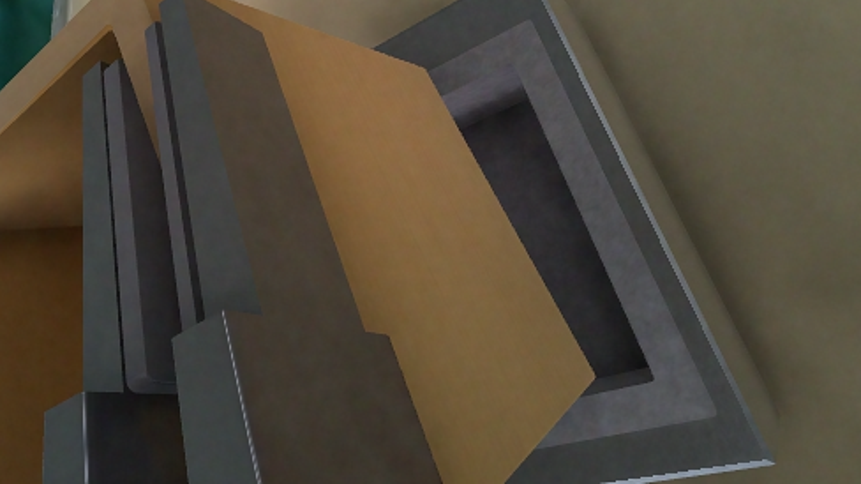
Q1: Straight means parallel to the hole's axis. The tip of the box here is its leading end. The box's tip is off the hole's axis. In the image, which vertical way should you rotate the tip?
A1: Down

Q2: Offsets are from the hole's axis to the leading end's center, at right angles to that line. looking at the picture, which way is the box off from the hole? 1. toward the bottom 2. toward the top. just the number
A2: 1

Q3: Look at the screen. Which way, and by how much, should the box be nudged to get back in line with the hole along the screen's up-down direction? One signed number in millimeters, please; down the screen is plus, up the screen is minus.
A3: -4.2 mm

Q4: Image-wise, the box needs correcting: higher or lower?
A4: Higher

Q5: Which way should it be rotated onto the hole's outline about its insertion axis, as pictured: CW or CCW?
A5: CW

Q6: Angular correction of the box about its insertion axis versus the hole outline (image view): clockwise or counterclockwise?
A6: clockwise

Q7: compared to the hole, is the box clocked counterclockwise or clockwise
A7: counterclockwise

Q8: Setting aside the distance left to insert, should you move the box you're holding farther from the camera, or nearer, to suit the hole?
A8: Nearer

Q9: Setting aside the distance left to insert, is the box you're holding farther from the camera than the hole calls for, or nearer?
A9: Farther
